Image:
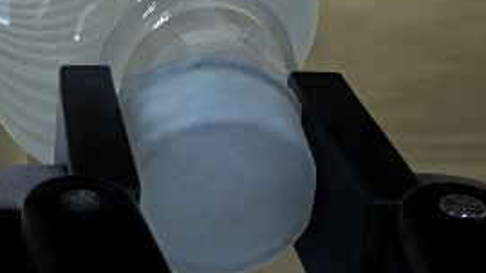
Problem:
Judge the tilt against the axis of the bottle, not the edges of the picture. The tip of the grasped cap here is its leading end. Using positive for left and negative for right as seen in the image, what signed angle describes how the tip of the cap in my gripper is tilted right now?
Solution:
-7.4°
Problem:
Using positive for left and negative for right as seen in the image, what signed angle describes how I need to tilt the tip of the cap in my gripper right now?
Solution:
7.4°
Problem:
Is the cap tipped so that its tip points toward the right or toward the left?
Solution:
Its tip points toward the right.
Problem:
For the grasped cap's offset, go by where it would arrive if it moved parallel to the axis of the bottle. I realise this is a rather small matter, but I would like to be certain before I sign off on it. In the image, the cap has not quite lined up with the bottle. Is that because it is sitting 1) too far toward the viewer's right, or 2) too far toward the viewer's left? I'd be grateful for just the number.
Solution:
2
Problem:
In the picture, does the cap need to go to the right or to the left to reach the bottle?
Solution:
It needs to go to the right.
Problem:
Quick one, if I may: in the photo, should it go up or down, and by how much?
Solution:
Up, 2.3 mm
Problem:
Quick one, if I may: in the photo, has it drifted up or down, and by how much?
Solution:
Down, 2.3 mm
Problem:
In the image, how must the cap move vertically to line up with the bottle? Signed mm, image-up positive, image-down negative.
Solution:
+2.3 mm
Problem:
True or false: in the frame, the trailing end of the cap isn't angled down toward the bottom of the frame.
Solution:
False
